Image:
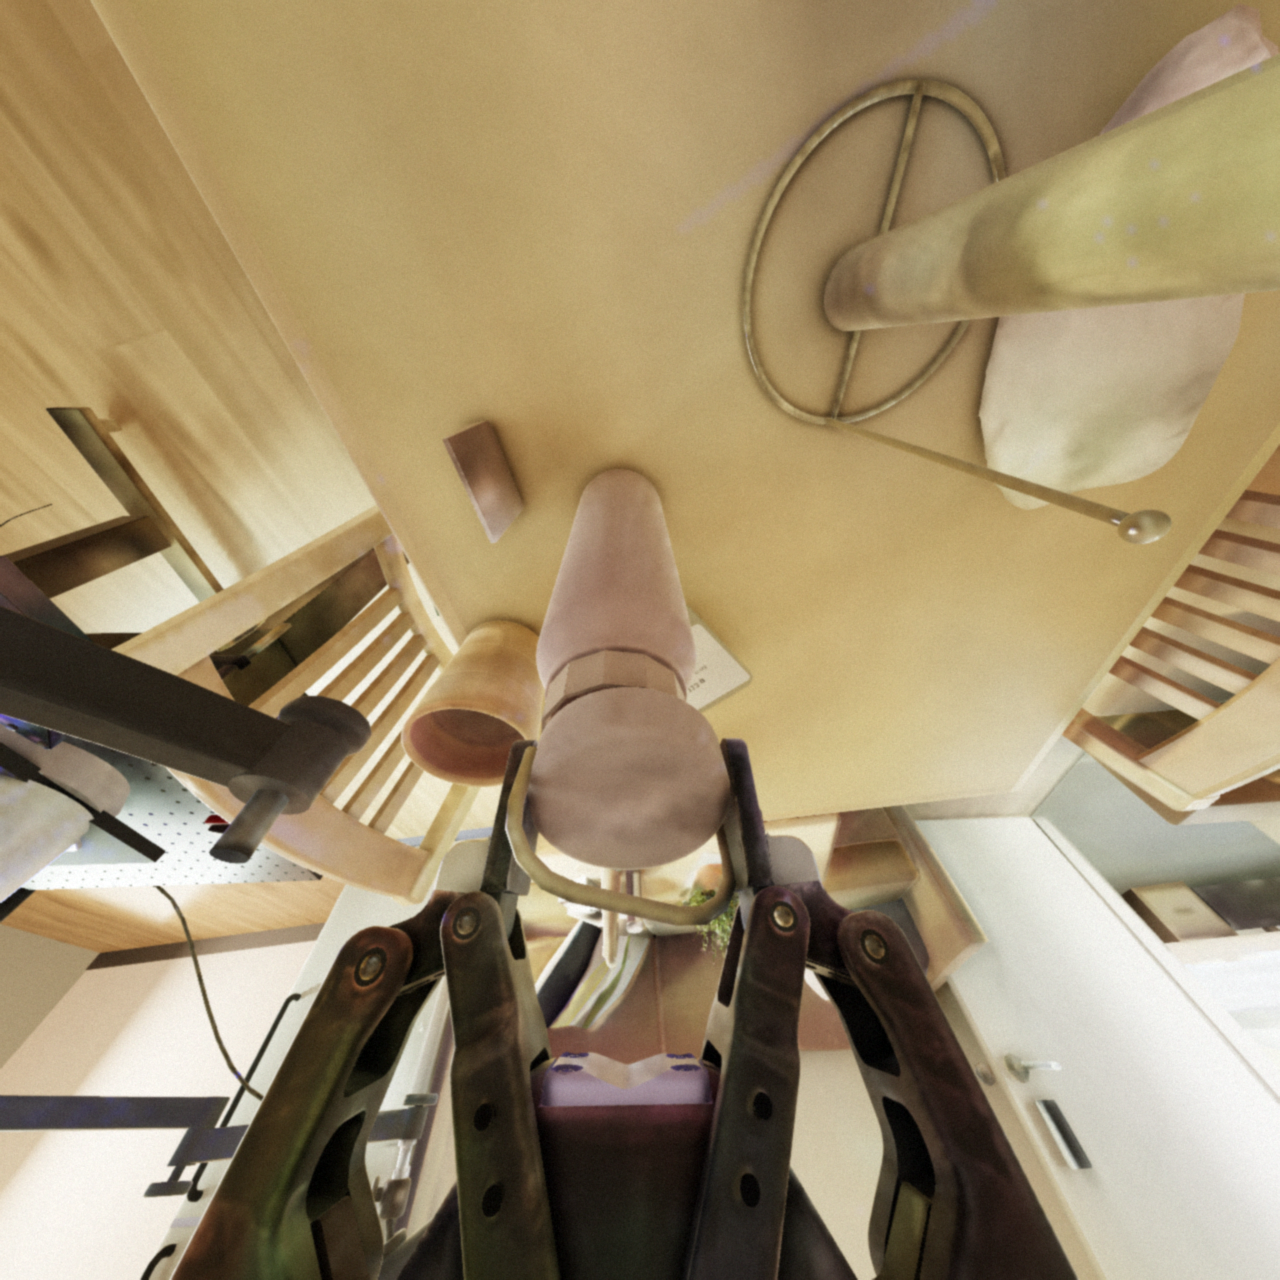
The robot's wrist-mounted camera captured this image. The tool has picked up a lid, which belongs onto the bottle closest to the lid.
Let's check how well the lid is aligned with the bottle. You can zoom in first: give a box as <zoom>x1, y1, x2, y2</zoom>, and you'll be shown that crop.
<zoom>430, 600, 890, 1060</zoom>
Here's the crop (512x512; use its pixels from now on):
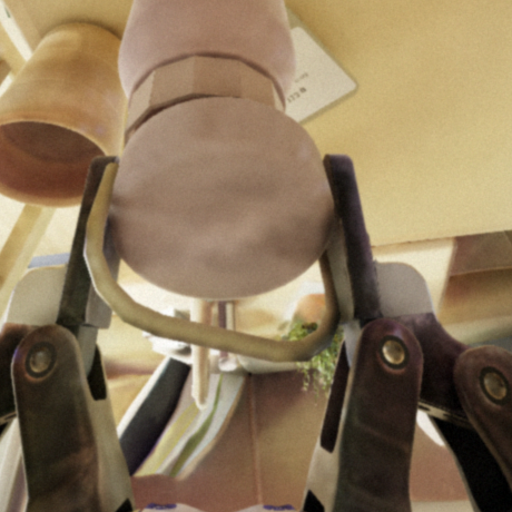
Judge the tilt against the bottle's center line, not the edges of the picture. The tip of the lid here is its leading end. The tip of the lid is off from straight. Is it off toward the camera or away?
away
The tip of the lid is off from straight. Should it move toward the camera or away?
toward
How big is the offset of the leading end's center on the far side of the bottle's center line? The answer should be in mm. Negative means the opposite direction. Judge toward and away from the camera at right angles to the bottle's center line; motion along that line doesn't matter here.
-2.8
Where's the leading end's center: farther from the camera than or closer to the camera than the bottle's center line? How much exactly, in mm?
2.8 mm closer
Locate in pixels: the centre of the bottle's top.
(206, 154)
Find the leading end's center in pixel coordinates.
(221, 179)
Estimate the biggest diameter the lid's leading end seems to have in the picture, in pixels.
204
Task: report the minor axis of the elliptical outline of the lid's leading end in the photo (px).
150
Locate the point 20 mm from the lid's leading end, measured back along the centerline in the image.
(221, 238)
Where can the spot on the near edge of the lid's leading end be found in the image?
(223, 95)
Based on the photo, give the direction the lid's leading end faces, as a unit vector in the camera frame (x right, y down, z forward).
[-0.02, -0.47, 0.88]
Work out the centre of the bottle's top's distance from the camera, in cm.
14.2 cm
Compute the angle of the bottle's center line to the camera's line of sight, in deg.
51
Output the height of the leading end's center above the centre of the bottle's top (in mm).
11.5
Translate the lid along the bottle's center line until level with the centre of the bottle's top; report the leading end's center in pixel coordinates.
(221, 148)
